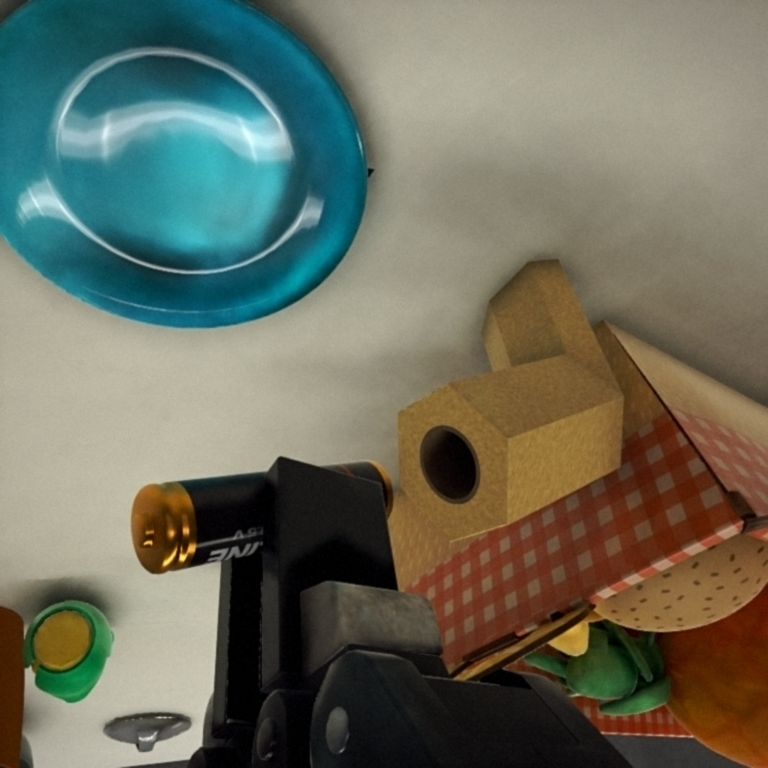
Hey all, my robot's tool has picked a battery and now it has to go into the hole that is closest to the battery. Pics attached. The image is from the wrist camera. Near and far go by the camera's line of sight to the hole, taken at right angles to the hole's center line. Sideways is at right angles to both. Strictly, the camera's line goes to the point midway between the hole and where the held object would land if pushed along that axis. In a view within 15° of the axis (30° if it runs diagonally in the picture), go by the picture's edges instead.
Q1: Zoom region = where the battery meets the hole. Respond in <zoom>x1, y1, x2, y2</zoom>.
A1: <zoom>130, 330, 560, 760</zoom>
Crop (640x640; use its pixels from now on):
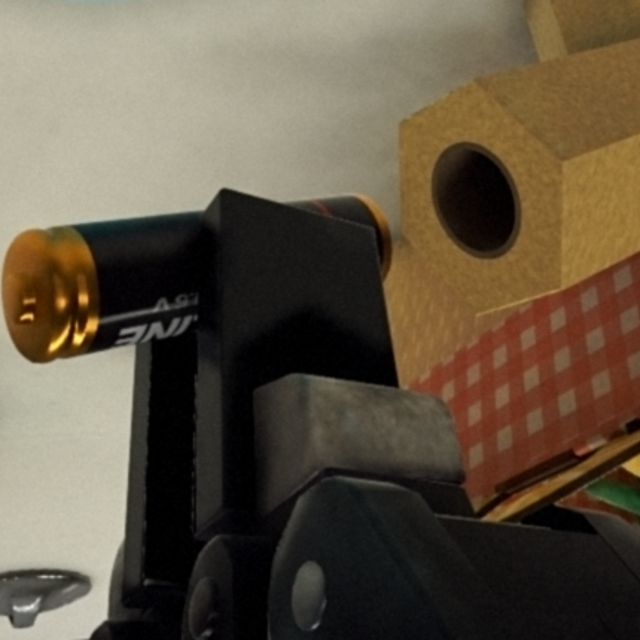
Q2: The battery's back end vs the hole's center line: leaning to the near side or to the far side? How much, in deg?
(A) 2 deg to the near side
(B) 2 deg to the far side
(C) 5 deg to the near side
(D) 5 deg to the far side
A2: C
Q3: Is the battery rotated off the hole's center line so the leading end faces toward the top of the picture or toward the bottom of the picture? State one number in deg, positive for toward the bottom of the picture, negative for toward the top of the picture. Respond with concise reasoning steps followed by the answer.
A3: Leading end at (360, 243)
50 mm back along its center line: (13, 300)
If it were straight, that would be at (14, 372)
The difference has a component of 67.2 px toward the top of the picture
At about 9.54 px/mm, that's 67.2 / 9.54 = 7.0 mm
Its back end leans asin(7.0 / 50) = 8° that way, so its leading end points toward the bottom of the picture
So: 8
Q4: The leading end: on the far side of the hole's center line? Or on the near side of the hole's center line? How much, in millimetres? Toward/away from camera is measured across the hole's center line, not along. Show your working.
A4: Leading end at (360, 243), hole at (474, 200)
Gap along the axis ≈ 28.2 mm
Pushed straight in, it lands at (490, 194)
Its miss has a component of 17.1 px to the near side
Scale that way ≈ 4.41 px/mm
Offset = 17.1 / 4.41 = 3.9 mm
So: near side, 3.9 mm
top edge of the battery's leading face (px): (348, 194)
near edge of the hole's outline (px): (511, 187)
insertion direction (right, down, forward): [0.73, -0.16, 0.67]
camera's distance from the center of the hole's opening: 15.9 cm
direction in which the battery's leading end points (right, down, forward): [0.72, 0.00, 0.70]
